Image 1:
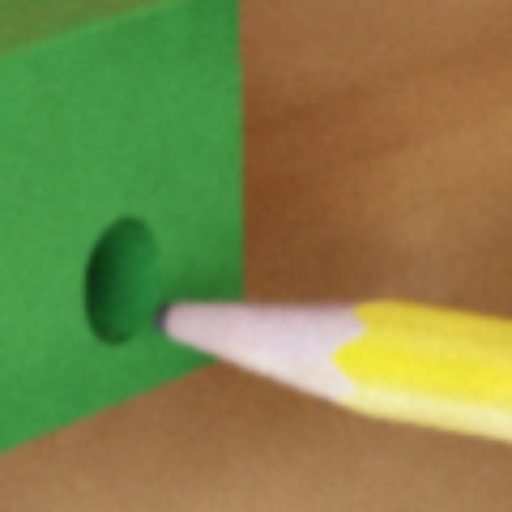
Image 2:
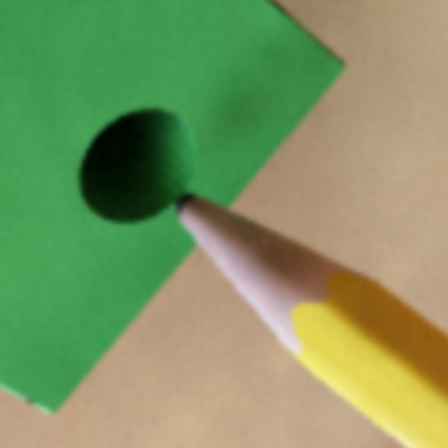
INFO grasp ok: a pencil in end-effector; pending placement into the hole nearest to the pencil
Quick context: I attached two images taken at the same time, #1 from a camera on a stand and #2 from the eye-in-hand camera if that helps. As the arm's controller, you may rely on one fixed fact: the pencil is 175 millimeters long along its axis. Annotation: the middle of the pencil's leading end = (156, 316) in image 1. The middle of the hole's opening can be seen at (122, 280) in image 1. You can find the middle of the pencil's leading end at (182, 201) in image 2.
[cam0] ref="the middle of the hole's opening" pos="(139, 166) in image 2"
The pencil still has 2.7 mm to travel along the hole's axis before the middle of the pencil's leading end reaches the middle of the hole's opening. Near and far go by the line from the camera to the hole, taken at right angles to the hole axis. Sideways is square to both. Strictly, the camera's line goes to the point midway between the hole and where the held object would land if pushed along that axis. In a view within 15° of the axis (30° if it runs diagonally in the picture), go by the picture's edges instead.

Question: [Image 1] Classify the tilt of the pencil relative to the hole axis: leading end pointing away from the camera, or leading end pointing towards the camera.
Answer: towards

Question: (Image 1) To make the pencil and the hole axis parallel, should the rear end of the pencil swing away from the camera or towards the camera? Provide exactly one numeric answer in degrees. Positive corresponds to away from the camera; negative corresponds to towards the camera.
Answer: -4

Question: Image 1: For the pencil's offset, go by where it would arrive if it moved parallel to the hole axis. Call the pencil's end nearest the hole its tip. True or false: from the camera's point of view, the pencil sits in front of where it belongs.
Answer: False

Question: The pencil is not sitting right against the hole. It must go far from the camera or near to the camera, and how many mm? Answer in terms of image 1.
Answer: Near to the camera, by 0.8 mm.

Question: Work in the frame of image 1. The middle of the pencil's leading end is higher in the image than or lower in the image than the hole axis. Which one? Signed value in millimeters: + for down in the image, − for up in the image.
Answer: 1.9

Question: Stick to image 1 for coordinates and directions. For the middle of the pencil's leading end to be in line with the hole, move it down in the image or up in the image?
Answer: up

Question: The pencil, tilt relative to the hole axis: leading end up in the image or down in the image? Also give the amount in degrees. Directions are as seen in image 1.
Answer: 1° down
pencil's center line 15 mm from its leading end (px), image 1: (350, 356)
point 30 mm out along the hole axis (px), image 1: (502, 360)
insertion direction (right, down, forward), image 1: [-0.78, -0.17, 0.59]
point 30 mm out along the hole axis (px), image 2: (411, 426)
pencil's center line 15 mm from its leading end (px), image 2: (326, 314)
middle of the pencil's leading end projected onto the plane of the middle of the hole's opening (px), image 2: (159, 179)
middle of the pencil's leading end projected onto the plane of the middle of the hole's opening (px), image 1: (123, 310)

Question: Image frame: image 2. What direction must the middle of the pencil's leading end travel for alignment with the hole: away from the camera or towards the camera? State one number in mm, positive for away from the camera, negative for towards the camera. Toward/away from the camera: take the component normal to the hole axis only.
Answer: -2.0

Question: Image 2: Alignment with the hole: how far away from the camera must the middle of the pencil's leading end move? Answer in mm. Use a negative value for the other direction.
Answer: -2.0
